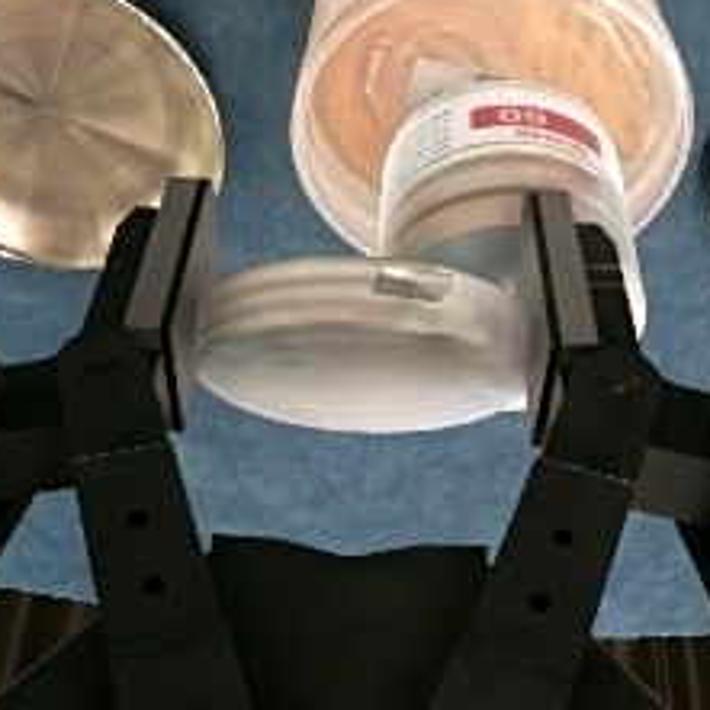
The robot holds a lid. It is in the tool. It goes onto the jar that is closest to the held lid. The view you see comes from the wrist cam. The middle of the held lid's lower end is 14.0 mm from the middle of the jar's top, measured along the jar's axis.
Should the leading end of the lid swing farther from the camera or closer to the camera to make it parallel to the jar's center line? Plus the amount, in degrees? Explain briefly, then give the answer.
If it were straight, the lid would be seen about 47° from end-on
It's seen about 68° from end-on
Its back end leans 68 - 47 = 21° farther from the camera, so its leading end points closer to the camera
=> farther, 21°

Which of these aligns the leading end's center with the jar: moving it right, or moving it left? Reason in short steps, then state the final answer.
Leading end at [363, 324], jar at [510, 326]
Gap along the axis ≈ 14.0 mm
Pushed straight on, it lands at [368, 264]
Its miss has a component of 142.9 px left
Scale that way ≈ 5.82 px/mm
Offset = 142.9 / 5.82 = 24.6 mm
=> right

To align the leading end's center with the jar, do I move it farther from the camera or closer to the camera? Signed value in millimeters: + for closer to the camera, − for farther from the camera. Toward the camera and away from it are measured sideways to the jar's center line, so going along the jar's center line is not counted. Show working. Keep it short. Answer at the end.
Leading end at [363, 324], jar at [510, 326]
Gap along the axis ≈ 14.0 mm
Pushed straight on, it lands at [368, 264]
Its miss has a component of 61.8 px closer to the camera
Scale that way ≈ 4.03 px/mm
Offset = 61.8 / 4.03 = 15.3 mm
=> -15.3
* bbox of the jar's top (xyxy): [373, 225, 645, 410]
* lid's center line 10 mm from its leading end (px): [360, 383]
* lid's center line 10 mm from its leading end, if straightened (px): [359, 372]
